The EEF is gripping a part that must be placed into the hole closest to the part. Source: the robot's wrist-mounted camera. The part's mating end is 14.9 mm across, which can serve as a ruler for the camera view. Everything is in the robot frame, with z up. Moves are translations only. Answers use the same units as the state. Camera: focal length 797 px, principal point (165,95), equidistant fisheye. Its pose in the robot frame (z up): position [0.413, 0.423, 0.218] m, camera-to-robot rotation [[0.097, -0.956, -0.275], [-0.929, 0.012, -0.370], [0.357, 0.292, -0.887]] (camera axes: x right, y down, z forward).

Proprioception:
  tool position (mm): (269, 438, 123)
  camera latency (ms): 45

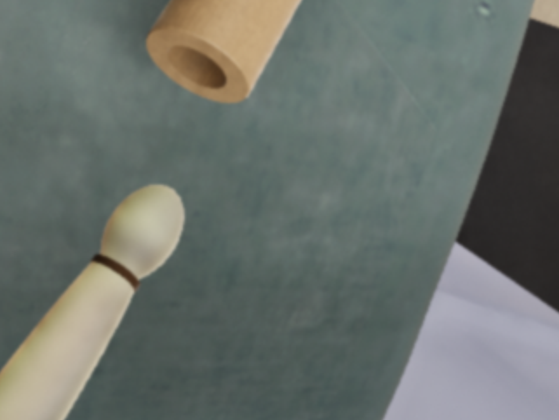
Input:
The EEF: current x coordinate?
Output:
269 mm
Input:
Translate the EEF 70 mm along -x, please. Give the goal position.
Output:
(199, 438, 123)
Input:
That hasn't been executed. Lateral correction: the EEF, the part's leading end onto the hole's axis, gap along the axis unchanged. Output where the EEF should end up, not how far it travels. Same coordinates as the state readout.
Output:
(266, 443, 111)
